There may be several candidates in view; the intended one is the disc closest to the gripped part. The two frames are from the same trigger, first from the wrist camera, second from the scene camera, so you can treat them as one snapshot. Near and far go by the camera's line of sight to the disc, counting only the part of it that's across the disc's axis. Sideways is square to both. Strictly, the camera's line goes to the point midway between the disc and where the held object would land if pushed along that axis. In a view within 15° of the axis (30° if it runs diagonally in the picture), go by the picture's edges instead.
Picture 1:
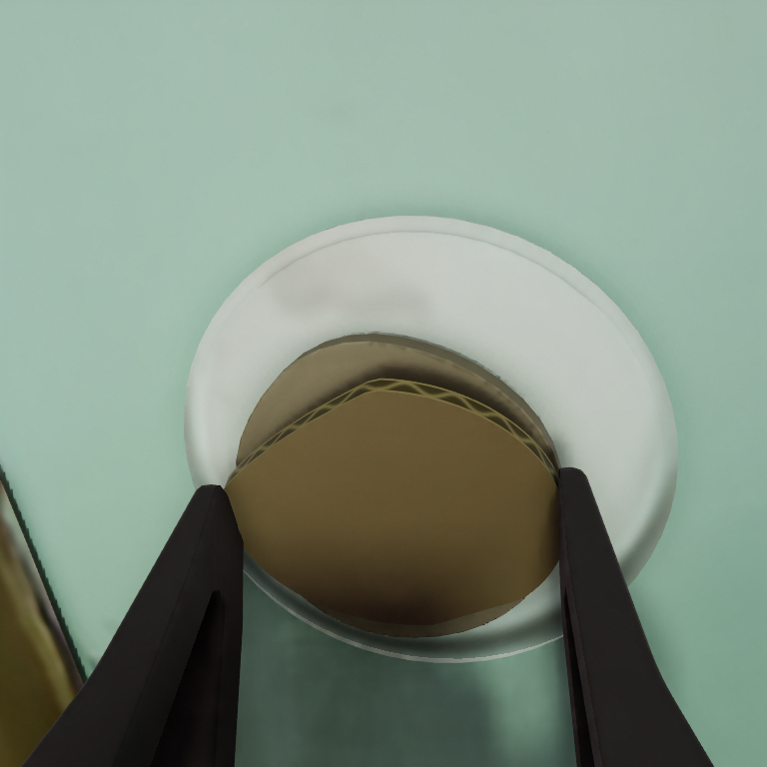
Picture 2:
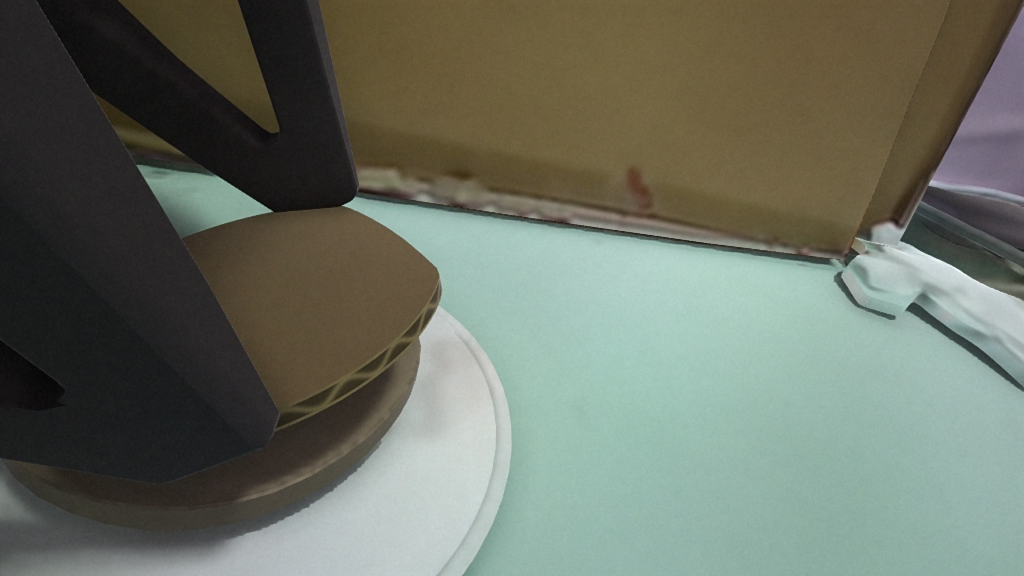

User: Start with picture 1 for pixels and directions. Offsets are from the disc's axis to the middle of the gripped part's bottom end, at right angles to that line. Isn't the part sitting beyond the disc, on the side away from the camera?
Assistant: No
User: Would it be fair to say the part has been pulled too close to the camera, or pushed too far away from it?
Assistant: pulled
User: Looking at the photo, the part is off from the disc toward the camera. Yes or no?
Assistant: Yes
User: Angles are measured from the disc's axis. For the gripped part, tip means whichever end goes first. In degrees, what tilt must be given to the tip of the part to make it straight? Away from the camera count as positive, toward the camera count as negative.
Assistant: +19°
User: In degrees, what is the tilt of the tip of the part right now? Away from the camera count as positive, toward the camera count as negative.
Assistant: -19°
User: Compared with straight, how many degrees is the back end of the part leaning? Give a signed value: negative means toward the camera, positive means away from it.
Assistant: +19°
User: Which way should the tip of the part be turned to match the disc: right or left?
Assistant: Right
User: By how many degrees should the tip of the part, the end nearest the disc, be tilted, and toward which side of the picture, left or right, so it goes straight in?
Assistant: 7° to the right
